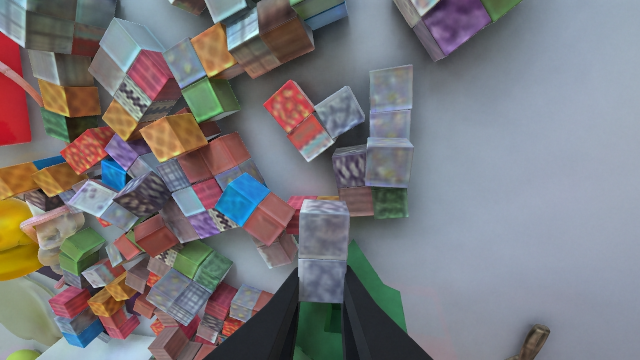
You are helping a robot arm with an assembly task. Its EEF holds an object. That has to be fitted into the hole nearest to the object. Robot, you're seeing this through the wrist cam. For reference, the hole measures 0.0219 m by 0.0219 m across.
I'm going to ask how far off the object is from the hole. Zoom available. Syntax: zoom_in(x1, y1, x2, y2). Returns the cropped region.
zoom_in(200, 150, 410, 360)
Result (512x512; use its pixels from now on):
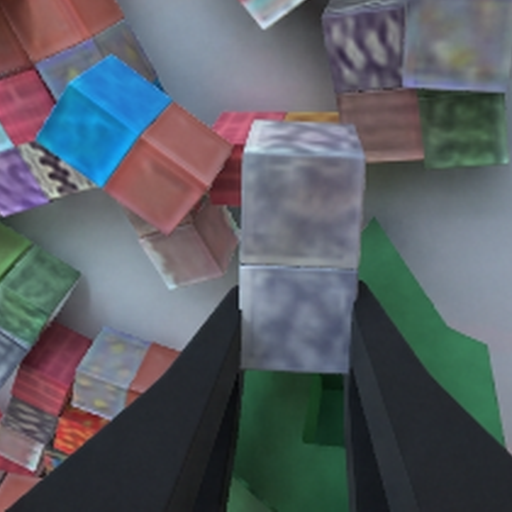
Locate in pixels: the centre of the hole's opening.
(361, 396)
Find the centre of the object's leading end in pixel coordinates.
(295, 336)
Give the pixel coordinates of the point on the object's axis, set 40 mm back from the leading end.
(304, 136)
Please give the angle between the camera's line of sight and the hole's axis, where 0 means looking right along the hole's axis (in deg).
38°
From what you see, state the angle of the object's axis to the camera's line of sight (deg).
54°
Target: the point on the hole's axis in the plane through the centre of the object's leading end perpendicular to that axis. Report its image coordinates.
(355, 325)
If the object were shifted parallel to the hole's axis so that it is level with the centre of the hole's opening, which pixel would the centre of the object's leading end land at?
(305, 407)
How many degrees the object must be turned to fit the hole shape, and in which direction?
10° clockwise
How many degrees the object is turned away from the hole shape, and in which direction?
10° counterclockwise
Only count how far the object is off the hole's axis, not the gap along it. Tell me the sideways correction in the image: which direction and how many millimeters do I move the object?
Right, 11.8 mm
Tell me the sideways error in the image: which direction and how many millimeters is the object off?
Left, 11.8 mm
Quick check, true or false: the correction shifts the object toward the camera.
False
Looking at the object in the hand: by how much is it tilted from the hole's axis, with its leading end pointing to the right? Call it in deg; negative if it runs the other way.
-9
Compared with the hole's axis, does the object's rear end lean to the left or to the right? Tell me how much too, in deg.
Right, 9°
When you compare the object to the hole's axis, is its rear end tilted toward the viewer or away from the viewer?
Away
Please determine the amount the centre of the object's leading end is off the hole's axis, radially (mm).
11.8 mm
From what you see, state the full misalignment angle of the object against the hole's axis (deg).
14°
